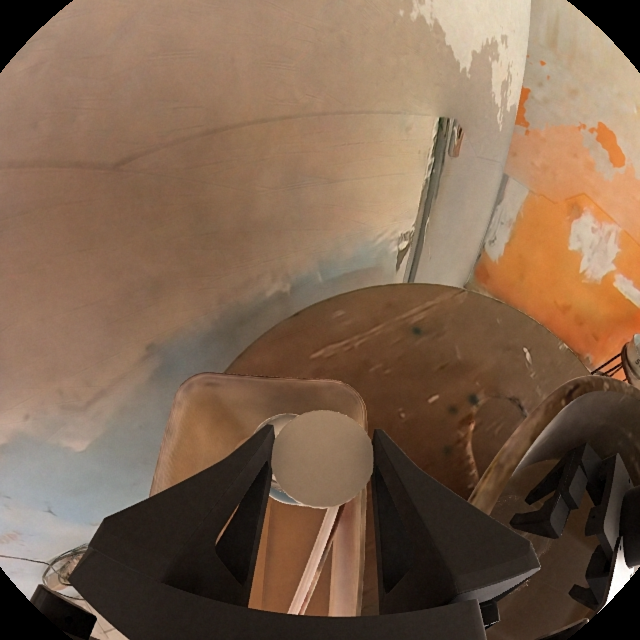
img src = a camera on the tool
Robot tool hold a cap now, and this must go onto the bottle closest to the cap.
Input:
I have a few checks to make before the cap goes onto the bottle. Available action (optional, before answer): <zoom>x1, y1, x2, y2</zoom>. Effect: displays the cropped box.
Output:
<zoom>190, 310, 470, 590</zoom>
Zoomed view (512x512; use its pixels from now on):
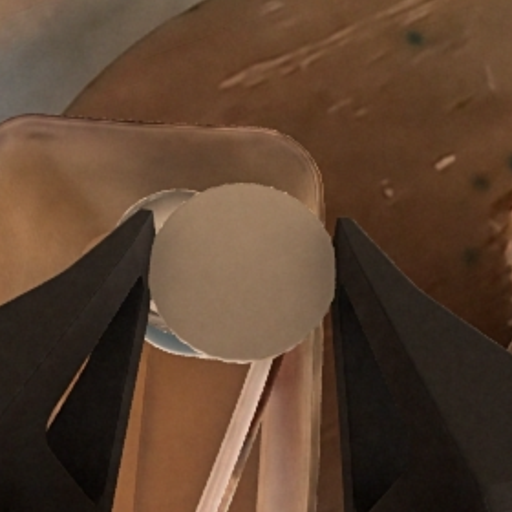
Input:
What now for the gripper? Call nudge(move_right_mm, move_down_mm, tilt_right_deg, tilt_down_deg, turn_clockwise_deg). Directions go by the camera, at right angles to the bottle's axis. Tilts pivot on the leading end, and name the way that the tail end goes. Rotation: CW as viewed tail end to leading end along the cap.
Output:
nudge(-16.0, -7.0, -1, 1, 0)
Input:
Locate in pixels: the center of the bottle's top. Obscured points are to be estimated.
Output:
x=176, y=252
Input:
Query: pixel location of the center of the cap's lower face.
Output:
x=242, y=280
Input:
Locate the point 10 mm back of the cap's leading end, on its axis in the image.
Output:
x=242, y=271
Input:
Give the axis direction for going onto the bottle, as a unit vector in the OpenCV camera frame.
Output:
[0.02, 0.64, 0.77]
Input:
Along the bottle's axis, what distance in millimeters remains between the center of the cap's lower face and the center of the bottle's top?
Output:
1.0 mm
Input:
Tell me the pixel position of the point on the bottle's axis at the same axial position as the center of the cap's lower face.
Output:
x=176, y=251
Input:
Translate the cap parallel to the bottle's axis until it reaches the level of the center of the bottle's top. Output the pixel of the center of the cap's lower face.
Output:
x=242, y=280
